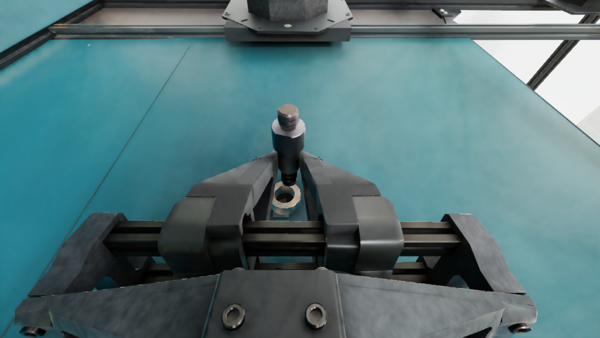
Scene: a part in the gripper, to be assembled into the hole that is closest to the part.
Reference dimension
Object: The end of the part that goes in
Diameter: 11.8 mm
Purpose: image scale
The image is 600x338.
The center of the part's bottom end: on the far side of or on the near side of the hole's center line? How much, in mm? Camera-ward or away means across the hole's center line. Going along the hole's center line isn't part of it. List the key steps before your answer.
Bottom at [289, 181], hole at [284, 194]
Gap along the axis ≈ 5.5 mm
Pushed straight in, it lands at [289, 185]
Its miss has a component of 8.4 px to the far side
Scale that way ≈ 1.07 px/mm
Offset = 8.4 / 1.07 = 7.9 mm
Final answer: 7.9 mm to the far side
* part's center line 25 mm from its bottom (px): [288, 160]
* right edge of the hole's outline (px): [294, 193]
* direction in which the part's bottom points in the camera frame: [-0.03, 0.62, 0.78]
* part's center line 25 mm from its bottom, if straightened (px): [288, 159]
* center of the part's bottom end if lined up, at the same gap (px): [284, 190]
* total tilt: 1°
